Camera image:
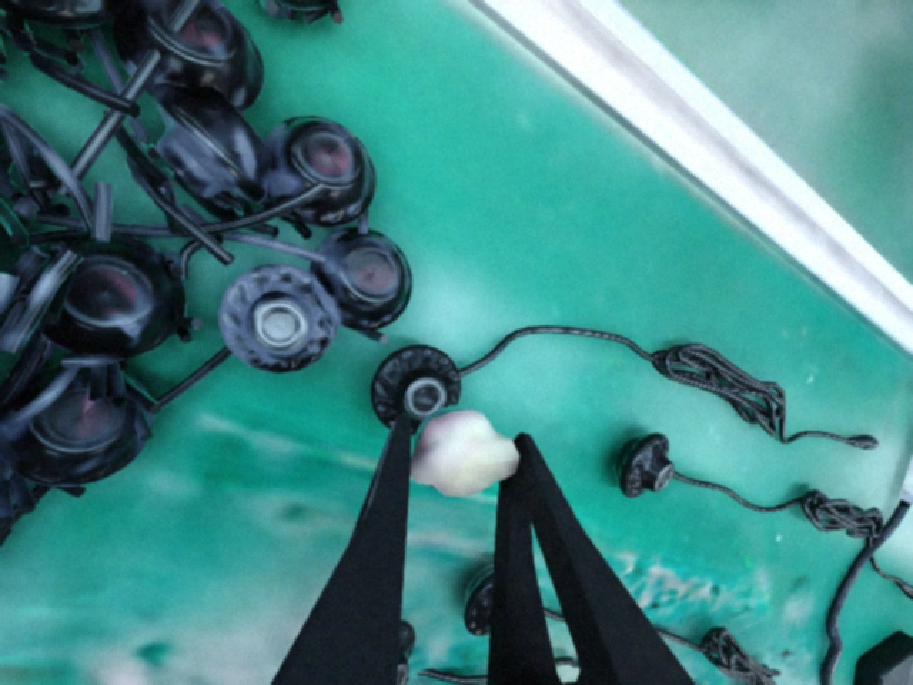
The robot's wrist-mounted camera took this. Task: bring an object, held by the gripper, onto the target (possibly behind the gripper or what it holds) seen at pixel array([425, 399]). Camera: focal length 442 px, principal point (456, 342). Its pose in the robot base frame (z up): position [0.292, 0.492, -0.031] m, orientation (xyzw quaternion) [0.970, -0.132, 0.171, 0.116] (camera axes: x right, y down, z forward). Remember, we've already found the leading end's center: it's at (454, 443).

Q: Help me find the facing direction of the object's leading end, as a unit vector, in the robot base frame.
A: [0.21, 0.00, -0.98]
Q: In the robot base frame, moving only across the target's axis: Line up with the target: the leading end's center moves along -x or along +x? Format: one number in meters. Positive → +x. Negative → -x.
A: 0.005
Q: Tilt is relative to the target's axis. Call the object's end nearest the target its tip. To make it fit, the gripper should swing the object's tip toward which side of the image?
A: Left
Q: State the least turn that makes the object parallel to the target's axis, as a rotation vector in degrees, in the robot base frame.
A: [0, 12, 0]
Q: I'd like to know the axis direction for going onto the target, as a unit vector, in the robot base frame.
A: [0.00, 0.00, -1.00]
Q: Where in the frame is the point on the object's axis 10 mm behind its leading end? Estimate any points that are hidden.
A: (459, 459)
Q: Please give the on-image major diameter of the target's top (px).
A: 46
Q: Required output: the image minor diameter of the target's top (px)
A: 41
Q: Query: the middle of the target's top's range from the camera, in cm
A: 18.3 cm
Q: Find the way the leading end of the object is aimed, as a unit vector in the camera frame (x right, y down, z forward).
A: [-0.17, -0.24, 0.96]
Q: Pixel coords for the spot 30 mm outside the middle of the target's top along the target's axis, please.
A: (451, 424)
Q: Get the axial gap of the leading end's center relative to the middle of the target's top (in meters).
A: 0.046
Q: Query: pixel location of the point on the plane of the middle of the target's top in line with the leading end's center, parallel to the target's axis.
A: (413, 398)
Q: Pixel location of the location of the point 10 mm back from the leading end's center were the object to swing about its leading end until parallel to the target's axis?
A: (466, 456)
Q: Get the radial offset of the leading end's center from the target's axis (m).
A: 0.005
